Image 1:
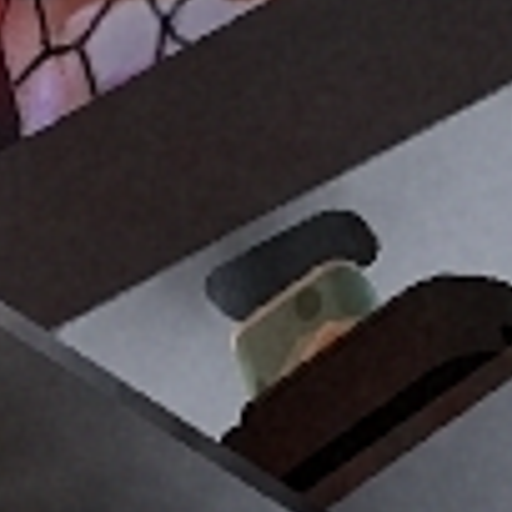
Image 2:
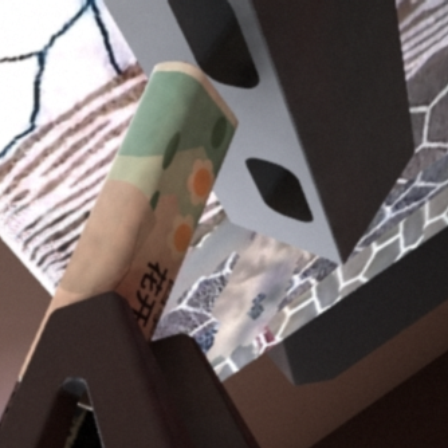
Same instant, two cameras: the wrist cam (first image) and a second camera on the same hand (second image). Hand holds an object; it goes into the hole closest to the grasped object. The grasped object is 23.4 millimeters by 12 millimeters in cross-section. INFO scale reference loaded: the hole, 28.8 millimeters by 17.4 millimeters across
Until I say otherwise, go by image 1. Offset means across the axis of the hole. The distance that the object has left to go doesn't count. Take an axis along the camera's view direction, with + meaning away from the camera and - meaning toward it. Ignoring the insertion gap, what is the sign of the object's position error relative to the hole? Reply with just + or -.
-
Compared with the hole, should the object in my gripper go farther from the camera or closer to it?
It should go farther from the camera.
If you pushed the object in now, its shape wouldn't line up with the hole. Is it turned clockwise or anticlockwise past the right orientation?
It's turned anticlockwise past it.
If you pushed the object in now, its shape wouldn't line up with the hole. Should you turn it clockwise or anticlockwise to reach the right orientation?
Turn it clockwise.
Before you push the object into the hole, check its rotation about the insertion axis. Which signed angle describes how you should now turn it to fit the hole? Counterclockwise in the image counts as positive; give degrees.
-4°
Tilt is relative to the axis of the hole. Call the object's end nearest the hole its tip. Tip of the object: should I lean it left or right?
Right.
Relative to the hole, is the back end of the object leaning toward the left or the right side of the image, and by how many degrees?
Toward the right side, 4 degrees
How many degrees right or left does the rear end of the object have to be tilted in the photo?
4° left.
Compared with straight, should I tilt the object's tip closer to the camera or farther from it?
Closer to the camera.
